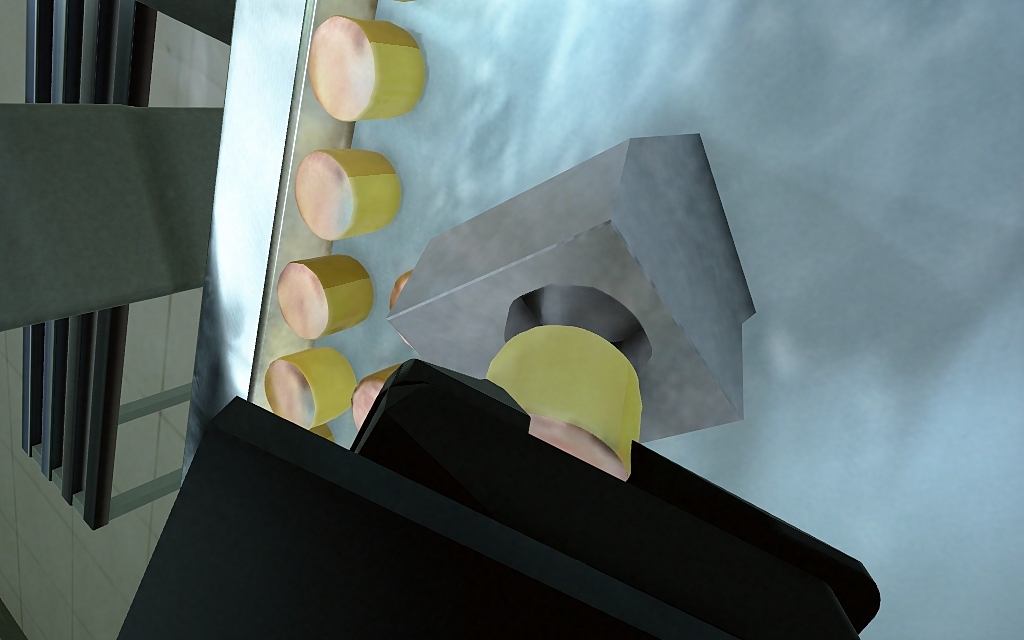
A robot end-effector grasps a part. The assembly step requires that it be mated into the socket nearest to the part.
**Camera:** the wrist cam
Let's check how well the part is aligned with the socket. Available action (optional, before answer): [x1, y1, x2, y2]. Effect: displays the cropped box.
[460, 270, 710, 520]
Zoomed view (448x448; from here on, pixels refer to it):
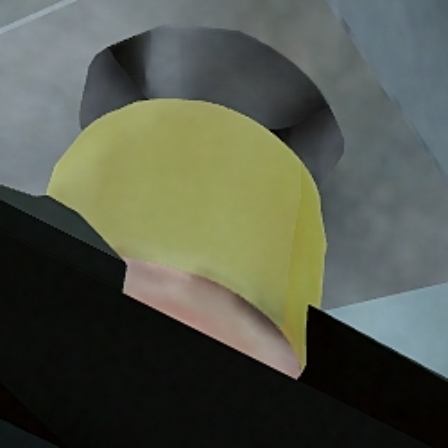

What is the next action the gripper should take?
It's lined up and straight, so push it straight in.
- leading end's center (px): (194, 178)
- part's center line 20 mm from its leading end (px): (168, 284)
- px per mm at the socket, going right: 6.7
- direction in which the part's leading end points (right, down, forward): [0.24, -0.65, 0.73]
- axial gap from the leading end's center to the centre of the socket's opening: 10.9 mm
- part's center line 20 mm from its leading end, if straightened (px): (168, 285)
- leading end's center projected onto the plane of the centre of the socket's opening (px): (207, 127)
